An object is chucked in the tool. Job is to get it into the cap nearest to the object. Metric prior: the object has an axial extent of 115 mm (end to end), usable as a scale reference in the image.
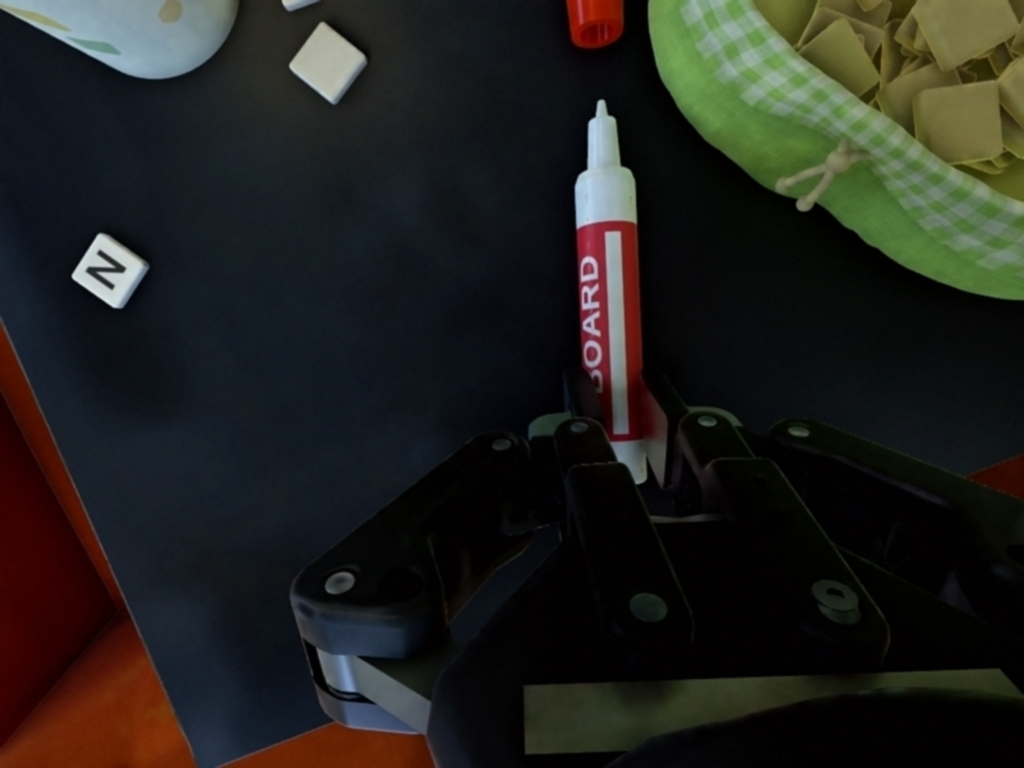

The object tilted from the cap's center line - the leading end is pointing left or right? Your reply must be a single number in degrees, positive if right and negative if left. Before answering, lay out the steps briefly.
Leading end at [601, 100]
50 mm back along its center line: [608, 268]
If it were straight, that would be at [613, 268]
The difference has a component of 5.1 px left
At about 3.36 px/mm, that's 5.1 / 3.36 = 1.5 mm
Its rear end leans asin(1.5 / 50) = 2° that way, so its leading end points right
=> +2

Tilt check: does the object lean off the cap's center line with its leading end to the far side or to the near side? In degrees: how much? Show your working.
If it were straight, the object would be seen about 67° from end-on
It's seen about 65° from end-on
Its rear end leans 67 - 65 = 2° to the near side, so its leading end points to the far side
=> Far side, 2 degrees

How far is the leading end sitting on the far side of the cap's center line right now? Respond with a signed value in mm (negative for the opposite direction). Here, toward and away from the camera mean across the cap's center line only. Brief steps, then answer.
Leading end at [601, 100], cap at [597, 34]
Gap along the axis ≈ 24.2 mm
Pushed straight in, it lands at [595, 17]
Its miss has a component of 16.5 px to the near side
Scale that way ≈ 1.89 px/mm
Offset = 16.5 / 1.89 = 8.7 mm
=> -8.7
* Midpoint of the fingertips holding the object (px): [610, 394]
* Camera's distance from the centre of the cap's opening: 20.6 cm
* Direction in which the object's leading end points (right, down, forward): [-0.05, -1.00, -0.03]
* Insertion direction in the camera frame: [-0.08, -1.00, -0.05]
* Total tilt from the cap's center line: 2 degrees
